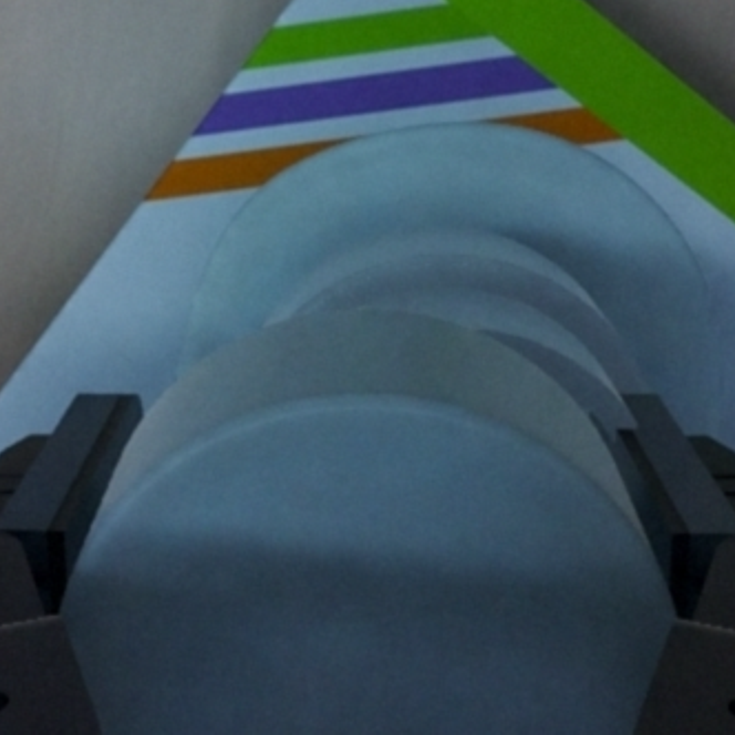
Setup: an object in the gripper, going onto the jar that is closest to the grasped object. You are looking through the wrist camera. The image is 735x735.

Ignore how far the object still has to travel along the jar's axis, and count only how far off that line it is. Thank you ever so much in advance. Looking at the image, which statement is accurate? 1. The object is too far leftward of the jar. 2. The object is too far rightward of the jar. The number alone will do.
1
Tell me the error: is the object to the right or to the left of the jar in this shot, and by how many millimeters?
To the left, 10 millimeters
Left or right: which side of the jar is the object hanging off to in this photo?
left
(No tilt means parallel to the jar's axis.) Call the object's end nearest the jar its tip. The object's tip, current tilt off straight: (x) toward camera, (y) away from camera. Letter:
x
